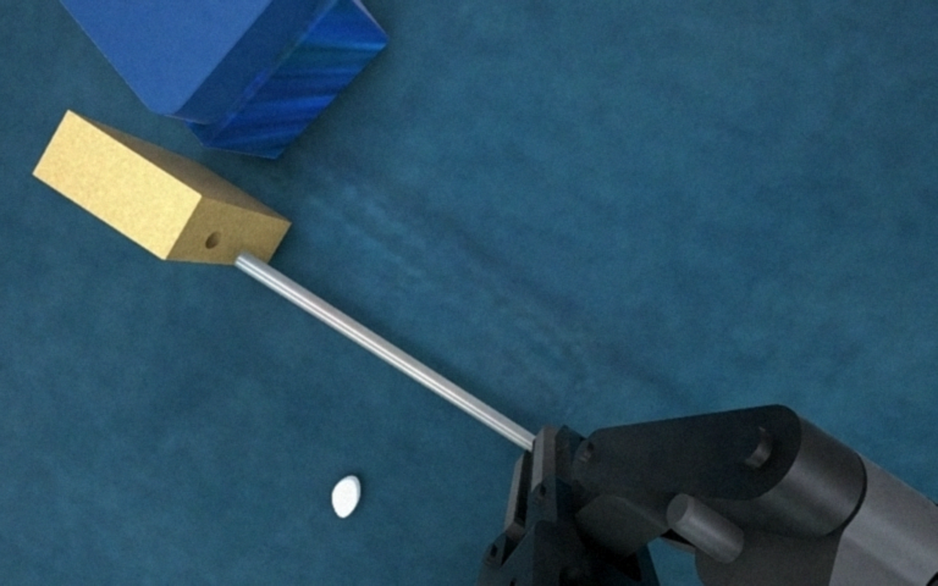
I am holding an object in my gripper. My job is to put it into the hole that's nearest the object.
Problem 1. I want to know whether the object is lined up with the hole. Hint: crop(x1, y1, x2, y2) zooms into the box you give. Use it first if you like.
crop(170, 200, 320, 350)
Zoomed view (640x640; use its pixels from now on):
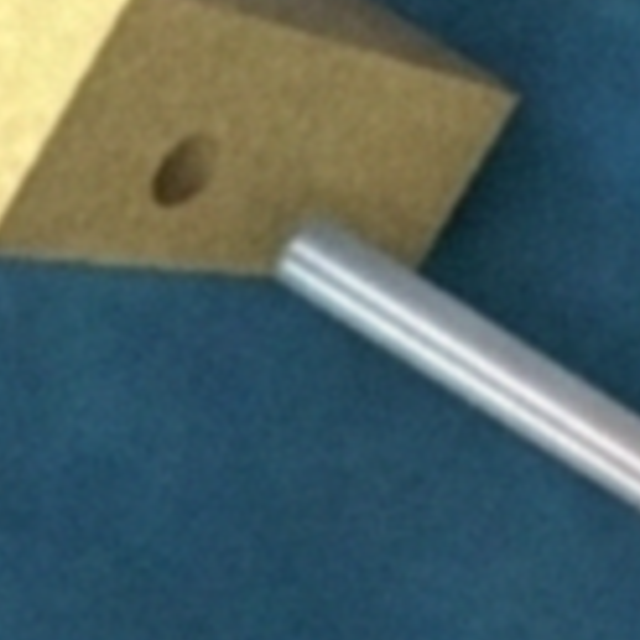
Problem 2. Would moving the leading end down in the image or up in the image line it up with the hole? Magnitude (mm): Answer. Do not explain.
up, 0.2 mm
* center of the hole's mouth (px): [187, 170]
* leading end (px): [298, 245]
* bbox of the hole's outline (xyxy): [151, 132, 221, 207]
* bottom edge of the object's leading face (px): [274, 277]
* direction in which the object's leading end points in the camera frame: [-0.84, -0.54, 0.00]
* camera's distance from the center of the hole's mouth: 17.1 cm
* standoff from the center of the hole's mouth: 10.0 mm
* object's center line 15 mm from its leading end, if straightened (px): [459, 349]
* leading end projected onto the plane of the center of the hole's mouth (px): [192, 176]
